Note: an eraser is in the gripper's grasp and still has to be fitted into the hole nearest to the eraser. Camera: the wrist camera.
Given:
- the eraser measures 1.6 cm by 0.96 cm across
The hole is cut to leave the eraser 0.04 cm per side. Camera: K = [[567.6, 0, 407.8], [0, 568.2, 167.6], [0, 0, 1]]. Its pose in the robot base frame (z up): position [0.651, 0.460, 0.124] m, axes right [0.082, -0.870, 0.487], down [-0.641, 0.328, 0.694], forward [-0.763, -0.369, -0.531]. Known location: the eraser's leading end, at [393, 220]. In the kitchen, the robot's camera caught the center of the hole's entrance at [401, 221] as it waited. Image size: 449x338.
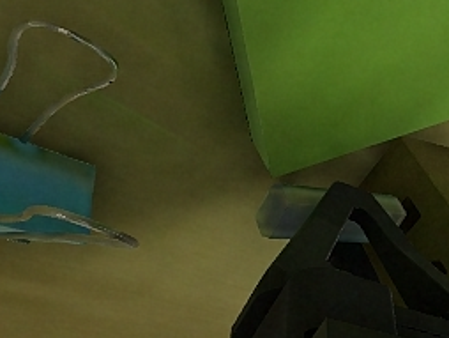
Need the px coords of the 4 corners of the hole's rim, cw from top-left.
[407, 195], [422, 216], [394, 247], [381, 225]

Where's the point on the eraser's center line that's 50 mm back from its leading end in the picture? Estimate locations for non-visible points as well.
[266, 210]

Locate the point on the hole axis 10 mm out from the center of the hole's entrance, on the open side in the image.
[382, 219]

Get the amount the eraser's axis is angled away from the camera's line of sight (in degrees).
51°

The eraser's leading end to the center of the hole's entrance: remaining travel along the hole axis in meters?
0.0028 m

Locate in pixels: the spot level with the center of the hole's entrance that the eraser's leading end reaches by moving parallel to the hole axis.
[398, 220]

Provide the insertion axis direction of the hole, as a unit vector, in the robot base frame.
[-0.60, -0.80, 0.00]

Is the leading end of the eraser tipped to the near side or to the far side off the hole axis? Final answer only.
Near side

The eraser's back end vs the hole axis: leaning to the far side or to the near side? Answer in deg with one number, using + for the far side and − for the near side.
+10

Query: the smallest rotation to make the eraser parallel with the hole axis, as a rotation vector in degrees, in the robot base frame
[5, -4, -7]

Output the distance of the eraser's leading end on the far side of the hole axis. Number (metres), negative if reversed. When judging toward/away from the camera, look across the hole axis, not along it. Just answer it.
+0.0015

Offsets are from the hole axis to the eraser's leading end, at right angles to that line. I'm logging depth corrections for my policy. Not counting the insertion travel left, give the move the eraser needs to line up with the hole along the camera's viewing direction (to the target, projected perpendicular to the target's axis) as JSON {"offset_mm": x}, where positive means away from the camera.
{"offset_mm": -1.5}

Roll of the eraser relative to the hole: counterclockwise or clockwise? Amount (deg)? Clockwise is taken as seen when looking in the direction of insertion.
Counterclockwise, 2°
